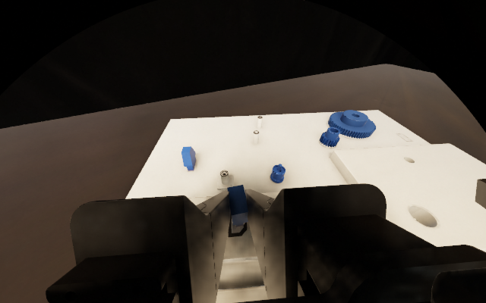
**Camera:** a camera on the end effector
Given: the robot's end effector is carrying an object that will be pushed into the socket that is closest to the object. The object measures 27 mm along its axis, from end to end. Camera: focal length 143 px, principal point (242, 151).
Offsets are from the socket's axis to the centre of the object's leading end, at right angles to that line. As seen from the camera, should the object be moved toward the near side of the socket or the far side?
near

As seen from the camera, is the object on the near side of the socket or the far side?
far

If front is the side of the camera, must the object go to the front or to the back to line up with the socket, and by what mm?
To the front, 1.5 mm.

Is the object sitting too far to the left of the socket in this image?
No

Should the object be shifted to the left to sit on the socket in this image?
Yes

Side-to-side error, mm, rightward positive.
2.0 mm
